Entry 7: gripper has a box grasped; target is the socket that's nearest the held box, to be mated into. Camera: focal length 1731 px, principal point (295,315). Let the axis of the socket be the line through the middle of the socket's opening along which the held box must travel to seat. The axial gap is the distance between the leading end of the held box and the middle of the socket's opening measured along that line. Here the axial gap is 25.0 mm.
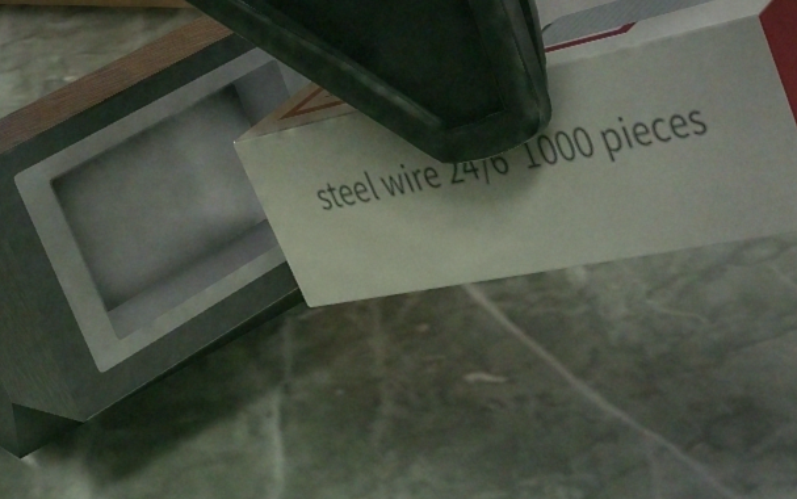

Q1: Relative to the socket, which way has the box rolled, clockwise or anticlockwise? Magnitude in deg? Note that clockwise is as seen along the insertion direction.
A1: 2.0° anticlockwise
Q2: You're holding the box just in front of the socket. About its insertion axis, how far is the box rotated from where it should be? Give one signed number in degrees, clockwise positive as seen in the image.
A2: -2.0°
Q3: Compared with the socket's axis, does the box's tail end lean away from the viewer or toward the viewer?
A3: away
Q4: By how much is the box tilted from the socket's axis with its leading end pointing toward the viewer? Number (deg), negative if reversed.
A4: 14.3
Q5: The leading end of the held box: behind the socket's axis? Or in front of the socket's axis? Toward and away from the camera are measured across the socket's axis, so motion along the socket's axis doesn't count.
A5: behind
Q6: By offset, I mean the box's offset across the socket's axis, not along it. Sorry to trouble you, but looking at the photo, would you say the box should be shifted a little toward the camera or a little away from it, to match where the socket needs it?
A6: toward
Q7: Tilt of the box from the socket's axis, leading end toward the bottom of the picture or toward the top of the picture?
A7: down
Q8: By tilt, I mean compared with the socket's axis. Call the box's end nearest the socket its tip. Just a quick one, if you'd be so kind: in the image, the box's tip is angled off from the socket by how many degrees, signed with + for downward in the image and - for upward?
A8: +10.5°
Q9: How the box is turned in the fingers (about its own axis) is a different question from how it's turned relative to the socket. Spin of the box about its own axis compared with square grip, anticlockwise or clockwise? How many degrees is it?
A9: 4.9° anticlockwise
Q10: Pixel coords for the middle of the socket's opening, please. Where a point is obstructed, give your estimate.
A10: (198,196)
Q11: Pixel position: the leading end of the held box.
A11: (350,158)
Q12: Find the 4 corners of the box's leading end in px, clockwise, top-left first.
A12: (230,142), (389,19), (453,171), (307,309)
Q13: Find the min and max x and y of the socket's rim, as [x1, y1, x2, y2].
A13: [47, 58, 333, 341]
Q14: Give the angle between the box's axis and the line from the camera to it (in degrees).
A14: 51.8
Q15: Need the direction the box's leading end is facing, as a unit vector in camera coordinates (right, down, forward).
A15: [-0.75, 0.11, 0.66]
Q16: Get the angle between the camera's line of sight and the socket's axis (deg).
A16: 31.6
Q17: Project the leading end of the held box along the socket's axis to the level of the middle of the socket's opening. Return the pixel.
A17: (244,157)
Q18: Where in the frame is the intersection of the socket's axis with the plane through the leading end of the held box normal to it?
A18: (302,201)
